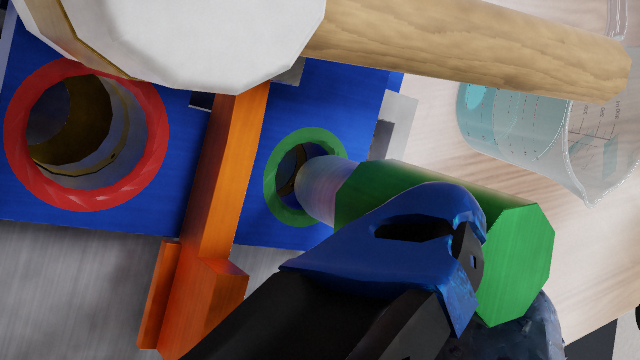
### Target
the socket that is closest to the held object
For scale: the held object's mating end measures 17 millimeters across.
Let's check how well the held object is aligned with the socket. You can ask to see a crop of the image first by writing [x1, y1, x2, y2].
[220, 60, 400, 240]
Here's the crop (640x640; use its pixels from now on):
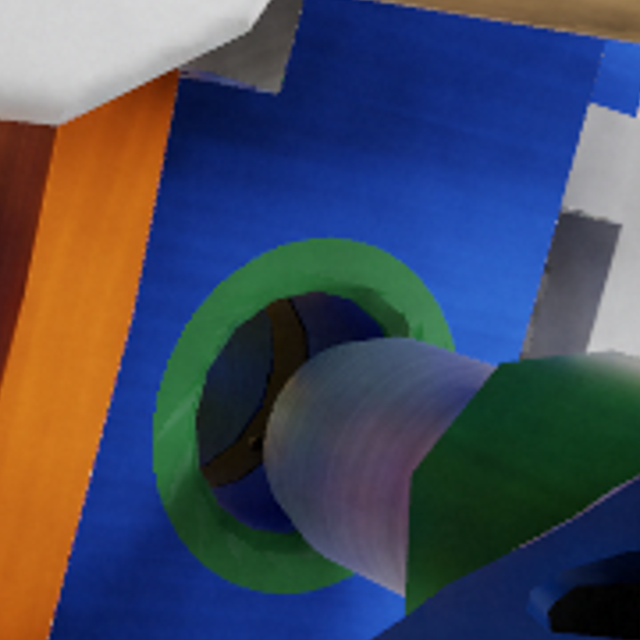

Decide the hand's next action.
Shift the held object 1.6 mm nearer to the camera. Then push it straight in.
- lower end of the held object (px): (345, 437)
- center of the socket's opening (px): (312, 419)
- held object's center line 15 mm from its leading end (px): (466, 488)
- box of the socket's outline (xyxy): [198, 287, 420, 546]
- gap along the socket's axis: 2.5 mm
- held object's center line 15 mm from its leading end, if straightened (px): (468, 487)
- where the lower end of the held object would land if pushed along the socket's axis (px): (326, 429)
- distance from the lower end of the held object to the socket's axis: 1.6 mm
